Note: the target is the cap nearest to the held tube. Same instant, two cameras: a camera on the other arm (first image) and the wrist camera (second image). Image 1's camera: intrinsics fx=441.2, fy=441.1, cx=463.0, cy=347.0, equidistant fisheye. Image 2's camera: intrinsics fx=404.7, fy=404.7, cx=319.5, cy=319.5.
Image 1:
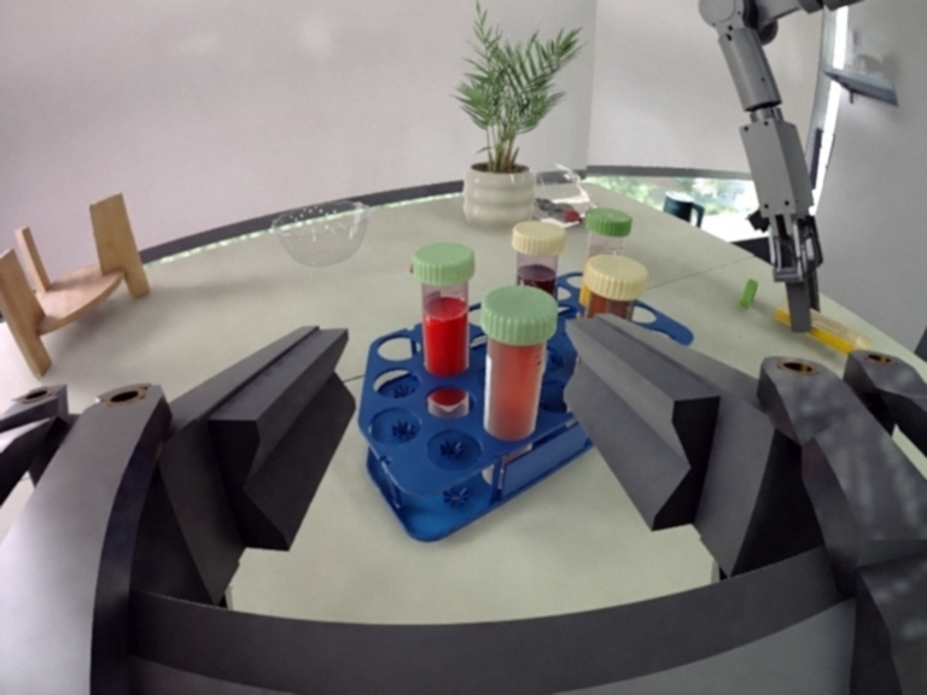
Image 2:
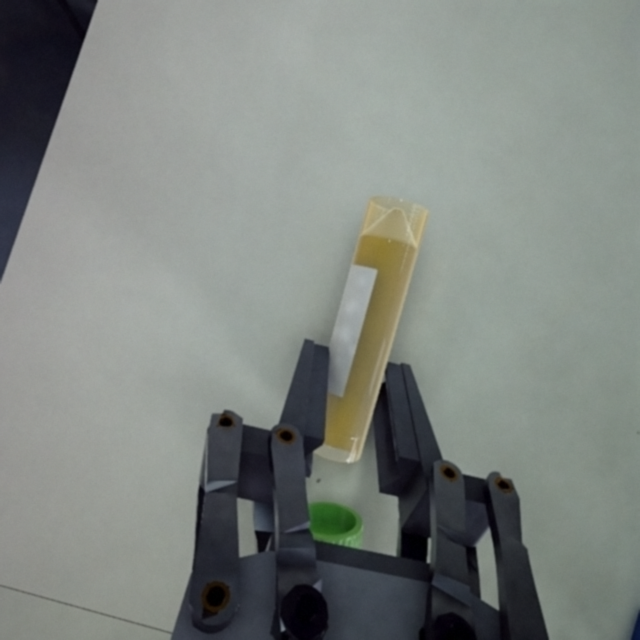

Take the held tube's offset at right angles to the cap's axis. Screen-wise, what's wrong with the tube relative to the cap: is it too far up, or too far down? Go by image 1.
It's too far up on the screen.
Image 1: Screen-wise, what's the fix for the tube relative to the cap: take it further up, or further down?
Take it further down on the screen.
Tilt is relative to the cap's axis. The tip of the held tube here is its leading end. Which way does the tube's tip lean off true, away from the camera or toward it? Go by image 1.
Away
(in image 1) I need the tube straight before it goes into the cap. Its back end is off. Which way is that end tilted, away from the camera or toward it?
Toward the camera.
